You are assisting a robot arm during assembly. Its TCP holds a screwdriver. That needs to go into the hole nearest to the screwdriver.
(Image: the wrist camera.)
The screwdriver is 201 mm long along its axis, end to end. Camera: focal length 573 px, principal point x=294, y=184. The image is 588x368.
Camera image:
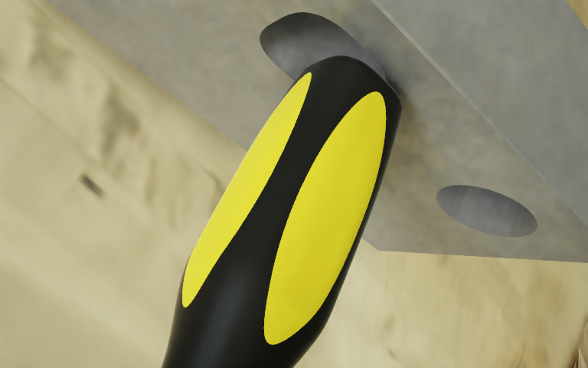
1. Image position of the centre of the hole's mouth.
x=321, y=61
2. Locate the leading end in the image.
x=354, y=84
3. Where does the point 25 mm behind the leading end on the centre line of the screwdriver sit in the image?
x=311, y=174
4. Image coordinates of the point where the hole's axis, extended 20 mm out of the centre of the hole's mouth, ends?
x=283, y=132
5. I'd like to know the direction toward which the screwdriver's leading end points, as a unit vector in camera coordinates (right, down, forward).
[0.40, -0.82, 0.41]
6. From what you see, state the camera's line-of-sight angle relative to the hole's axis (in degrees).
58
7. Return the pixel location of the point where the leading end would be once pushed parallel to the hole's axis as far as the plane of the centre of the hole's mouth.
x=357, y=79
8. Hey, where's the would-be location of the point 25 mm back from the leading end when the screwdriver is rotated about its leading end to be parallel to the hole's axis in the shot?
x=308, y=176
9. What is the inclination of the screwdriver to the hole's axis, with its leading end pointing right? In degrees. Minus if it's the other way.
-1
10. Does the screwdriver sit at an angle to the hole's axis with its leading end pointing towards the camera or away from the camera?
Away
